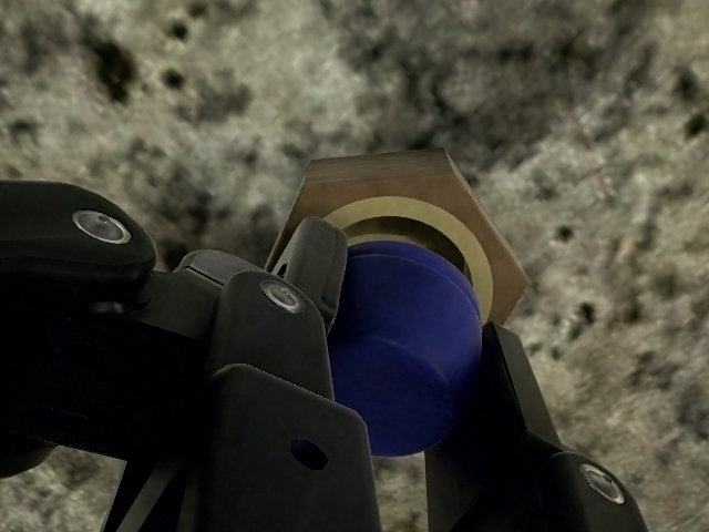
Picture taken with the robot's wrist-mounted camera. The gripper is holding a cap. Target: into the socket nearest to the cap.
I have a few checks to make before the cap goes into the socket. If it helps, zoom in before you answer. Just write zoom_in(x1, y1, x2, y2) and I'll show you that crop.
zoom_in(280, 60, 670, 450)
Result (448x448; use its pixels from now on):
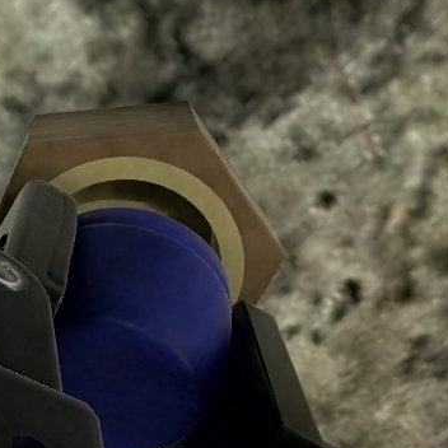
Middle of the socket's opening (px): (124, 271)
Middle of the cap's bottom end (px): (131, 284)
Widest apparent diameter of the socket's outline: 194 px
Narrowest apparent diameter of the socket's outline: 175 px
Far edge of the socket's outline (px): (129, 354)
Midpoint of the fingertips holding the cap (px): (119, 302)
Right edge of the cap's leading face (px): (231, 292)
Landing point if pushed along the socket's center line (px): (129, 250)

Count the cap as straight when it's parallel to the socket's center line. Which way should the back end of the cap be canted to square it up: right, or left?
It should be canted right.

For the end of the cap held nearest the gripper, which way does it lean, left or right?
left

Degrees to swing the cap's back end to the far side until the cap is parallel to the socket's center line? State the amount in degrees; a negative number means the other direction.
-13

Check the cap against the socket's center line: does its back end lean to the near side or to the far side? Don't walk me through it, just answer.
Far side

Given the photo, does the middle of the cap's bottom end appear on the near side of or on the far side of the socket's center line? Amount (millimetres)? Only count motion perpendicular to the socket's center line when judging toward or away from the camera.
Near side, 3.9 mm

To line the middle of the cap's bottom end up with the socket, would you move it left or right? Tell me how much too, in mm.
Left, 1.0 mm

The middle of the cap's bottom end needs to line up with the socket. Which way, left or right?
Left
